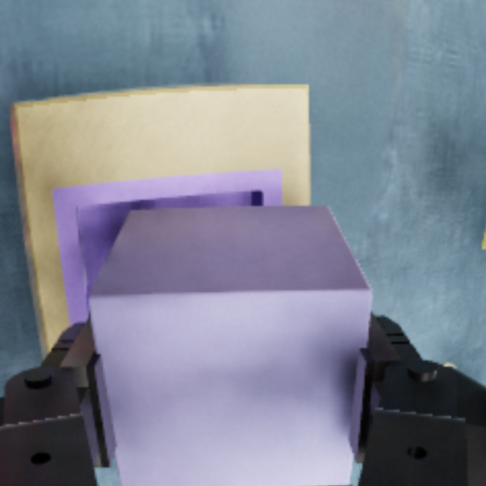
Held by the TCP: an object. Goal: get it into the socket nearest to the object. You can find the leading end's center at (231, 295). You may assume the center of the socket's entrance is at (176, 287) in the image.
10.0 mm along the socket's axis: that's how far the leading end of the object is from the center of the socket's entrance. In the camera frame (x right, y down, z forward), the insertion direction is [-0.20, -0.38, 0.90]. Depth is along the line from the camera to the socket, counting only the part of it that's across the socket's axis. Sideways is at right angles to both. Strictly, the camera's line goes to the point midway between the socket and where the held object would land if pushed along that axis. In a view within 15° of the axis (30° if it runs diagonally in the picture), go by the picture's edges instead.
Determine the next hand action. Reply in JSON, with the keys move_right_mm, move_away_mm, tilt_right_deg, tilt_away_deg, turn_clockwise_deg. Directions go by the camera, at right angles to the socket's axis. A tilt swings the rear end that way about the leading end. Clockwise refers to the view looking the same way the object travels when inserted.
{"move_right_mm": -12.3, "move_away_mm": -5.8, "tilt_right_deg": 13, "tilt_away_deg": -1, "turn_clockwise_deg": 0}
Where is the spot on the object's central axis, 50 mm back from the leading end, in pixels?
(232, 410)
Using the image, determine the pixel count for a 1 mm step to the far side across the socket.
3.4
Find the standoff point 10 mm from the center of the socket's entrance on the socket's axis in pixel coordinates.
(181, 298)
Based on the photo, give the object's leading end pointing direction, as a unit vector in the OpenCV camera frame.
[0.00, -0.49, 0.87]
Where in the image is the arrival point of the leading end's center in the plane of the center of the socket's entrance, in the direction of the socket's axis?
(224, 284)
